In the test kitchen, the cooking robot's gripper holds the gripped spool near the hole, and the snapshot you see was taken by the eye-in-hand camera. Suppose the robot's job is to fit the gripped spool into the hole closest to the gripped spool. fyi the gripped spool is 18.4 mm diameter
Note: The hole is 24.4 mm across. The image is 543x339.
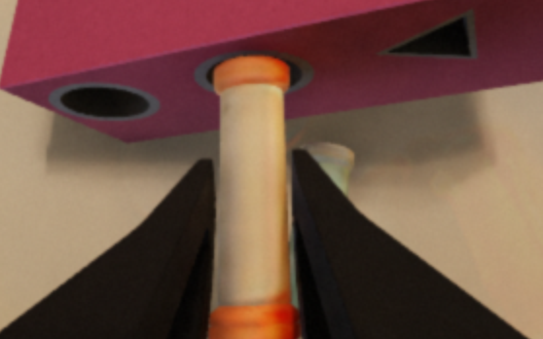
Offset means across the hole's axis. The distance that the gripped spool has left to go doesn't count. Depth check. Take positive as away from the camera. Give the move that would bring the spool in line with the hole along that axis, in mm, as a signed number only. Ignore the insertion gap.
+5.8
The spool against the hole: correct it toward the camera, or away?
away
